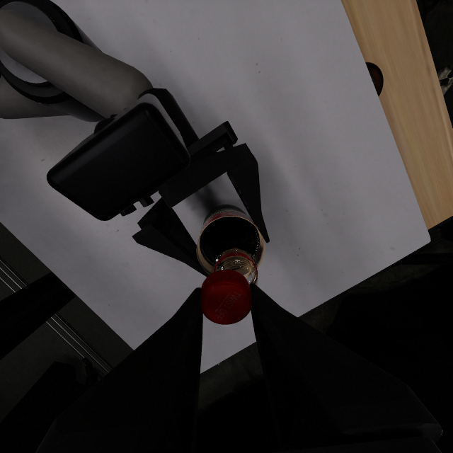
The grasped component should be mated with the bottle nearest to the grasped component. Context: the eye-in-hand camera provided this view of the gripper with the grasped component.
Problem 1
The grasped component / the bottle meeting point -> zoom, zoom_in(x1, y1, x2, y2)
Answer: zoom_in(170, 230, 290, 350)
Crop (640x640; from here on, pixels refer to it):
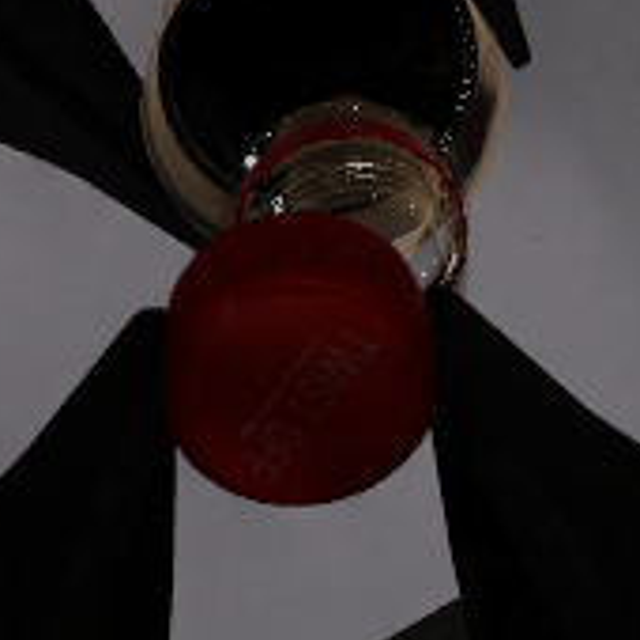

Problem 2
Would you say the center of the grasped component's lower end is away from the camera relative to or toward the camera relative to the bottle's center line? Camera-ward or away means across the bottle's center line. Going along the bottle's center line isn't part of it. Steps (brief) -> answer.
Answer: Leading end at (296, 325), bottle at (359, 293)
Gap along the axis ≈ 1.2 mm
Pushed straight on, it lands at (295, 318)
Its miss has a component of 16.7 px away from the camera
Scale that way ≈ 7.72 px/mm
Offset = 16.7 / 7.72 = 2.2 mm
Answer: Away
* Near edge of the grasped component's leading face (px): (279, 209)
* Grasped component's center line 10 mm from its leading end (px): (301, 384)
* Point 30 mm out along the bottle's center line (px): (395, 485)
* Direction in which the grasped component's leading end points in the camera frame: [-0.06, -0.29, 0.96]
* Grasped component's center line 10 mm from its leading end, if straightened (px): (300, 380)
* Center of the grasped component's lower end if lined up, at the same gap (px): (360, 299)
